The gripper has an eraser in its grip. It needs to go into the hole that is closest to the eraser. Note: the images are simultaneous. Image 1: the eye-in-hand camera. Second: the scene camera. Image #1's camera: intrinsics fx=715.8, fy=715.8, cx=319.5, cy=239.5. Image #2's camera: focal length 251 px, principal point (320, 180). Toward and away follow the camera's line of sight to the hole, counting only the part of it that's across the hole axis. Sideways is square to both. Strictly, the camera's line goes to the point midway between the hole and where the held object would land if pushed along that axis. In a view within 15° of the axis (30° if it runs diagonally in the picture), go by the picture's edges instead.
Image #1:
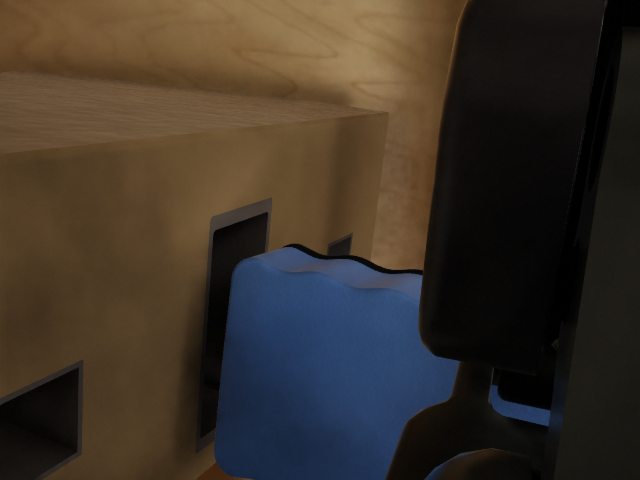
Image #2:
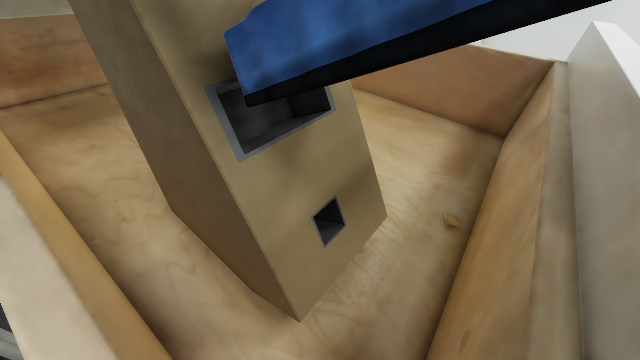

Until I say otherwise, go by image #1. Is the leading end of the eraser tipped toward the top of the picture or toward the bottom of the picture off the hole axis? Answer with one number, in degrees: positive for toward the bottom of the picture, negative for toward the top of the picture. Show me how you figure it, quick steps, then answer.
Leading end at (244, 351)
30 mm back along its center line: (361, 385)
If it were straight, that would be at (359, 388)
The difference has a component of 2.6 px toward the top of the picture
At about 4.6 px/mm, that's 2.6 / 4.6 = 0.6 mm
Its back end leans asin(0.6 / 30) = 1° that way, so its leading end points toward the bottom of the picture
Answer: 1
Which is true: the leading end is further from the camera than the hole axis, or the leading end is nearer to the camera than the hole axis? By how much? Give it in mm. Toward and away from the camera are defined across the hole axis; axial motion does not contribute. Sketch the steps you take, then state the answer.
Image #1: leading end at (244, 351), hole at (234, 323)
Image #2: leading end at (287, 65), hole at (283, 101)
Let g be the gap along the axis, d the offset away from image #1's camera, and s the offset downward in image #1
s ≈ 5.8 mm
In image #1 it looks 4.1 mm out along the axis: 0.88 g + 0.47 d - 0.01 s = 4.1
In image #2 it looks -12.0 mm across the axis (down is positive): 0.92 d - 0.4 s = -12.0
Solving: g = 10.3 mm, d = -10.5 mm
Answer: nearer, 10.5 mm
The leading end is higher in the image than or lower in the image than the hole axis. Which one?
lower
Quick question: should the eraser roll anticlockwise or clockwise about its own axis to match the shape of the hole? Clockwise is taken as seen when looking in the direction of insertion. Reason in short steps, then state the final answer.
Across its leading end, its midline runs from (233, 444) to (254, 253)
Matched to the hole, that would run from (237, 441) to (250, 255)
So it's rolled about 5° clockwise
Answer: anticlockwise
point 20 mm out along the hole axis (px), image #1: (303, 344)
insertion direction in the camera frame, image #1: [-0.89, -0.21, 0.40]
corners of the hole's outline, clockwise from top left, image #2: (213, 88), (315, 58), (331, 109), (244, 154)
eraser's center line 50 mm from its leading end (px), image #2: (413, 9)
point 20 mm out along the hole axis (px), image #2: (315, 90)
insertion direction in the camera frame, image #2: [-0.70, -0.03, 0.71]
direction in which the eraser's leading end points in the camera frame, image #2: [-0.72, -0.04, 0.70]
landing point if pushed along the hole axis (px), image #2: (272, 72)
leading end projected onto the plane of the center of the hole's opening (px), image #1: (207, 340)
